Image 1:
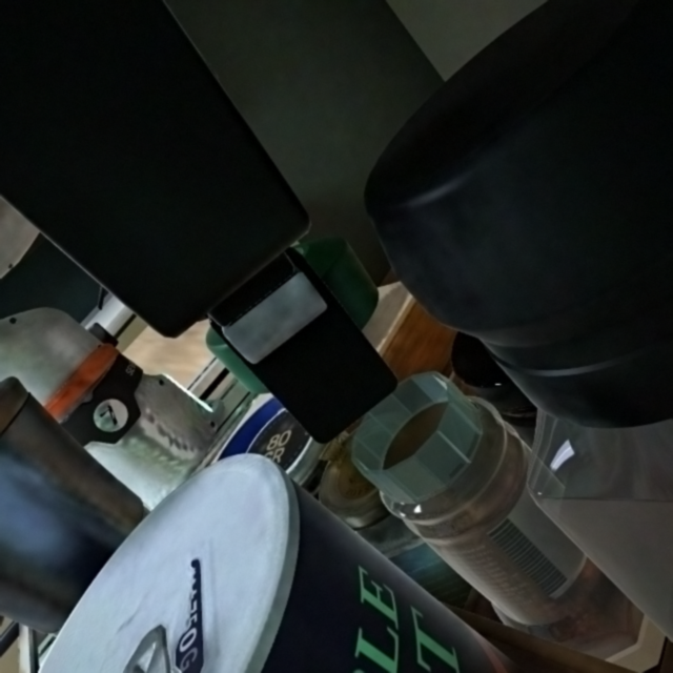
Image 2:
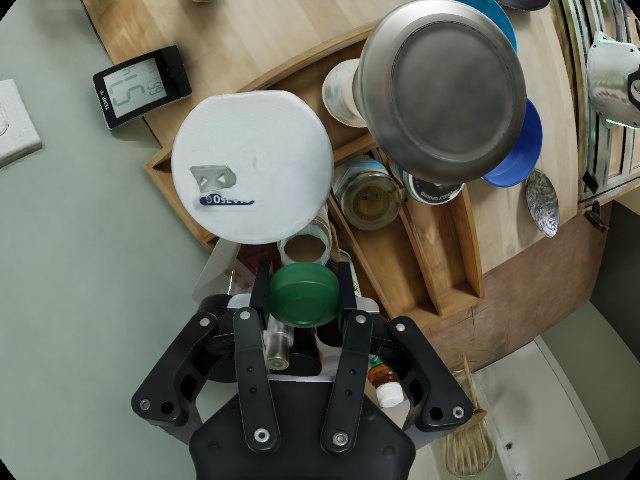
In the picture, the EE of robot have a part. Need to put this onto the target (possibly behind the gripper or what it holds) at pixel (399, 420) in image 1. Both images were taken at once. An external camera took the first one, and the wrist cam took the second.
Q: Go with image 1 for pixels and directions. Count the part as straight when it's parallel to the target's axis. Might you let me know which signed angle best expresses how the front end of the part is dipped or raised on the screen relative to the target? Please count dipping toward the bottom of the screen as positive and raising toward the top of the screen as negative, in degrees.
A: +7°
